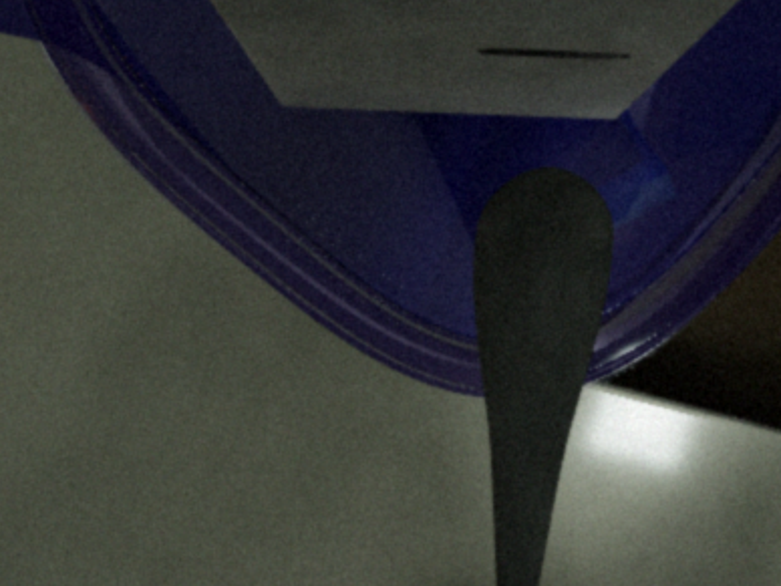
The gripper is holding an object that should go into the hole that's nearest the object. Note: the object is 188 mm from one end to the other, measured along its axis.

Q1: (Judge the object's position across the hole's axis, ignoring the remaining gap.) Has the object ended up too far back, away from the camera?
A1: No

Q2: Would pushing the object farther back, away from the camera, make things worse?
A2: No

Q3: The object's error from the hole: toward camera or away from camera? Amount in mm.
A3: Toward camera, 5.4 mm.

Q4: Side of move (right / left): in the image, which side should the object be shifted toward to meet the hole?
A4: Left

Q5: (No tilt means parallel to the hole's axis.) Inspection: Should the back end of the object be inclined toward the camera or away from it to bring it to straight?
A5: The back end should be inclined 4° toward the camera.
